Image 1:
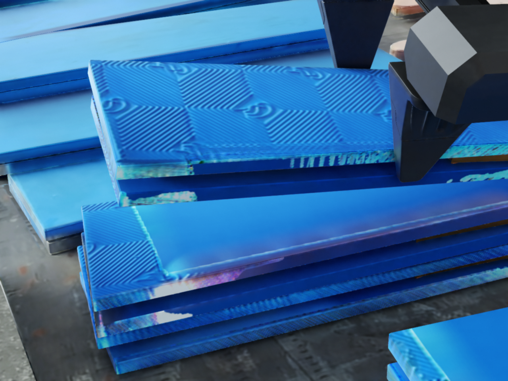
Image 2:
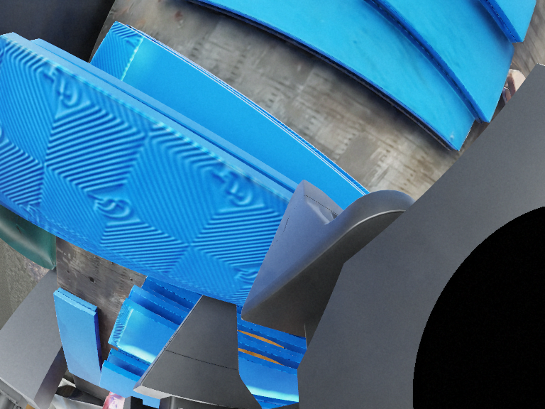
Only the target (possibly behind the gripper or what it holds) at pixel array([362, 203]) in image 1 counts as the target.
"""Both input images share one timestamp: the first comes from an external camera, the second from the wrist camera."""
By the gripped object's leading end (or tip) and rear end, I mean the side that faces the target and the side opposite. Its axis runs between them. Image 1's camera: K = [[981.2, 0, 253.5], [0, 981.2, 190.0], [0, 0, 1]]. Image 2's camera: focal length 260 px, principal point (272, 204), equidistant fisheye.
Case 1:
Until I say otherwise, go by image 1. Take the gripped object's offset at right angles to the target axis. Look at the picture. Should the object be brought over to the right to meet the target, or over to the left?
left
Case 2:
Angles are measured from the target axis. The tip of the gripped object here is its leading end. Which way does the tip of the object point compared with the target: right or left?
Left
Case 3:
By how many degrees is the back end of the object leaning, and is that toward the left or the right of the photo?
12.6°, toward the right.
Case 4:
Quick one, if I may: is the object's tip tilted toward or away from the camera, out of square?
Away
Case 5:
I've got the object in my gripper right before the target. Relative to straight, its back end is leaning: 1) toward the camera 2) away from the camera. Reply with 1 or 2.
1
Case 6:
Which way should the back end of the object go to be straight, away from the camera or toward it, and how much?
Away from the camera, 4.1 degrees.
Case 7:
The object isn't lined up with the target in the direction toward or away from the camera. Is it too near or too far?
Too near
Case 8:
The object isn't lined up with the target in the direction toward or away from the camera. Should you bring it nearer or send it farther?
Farther
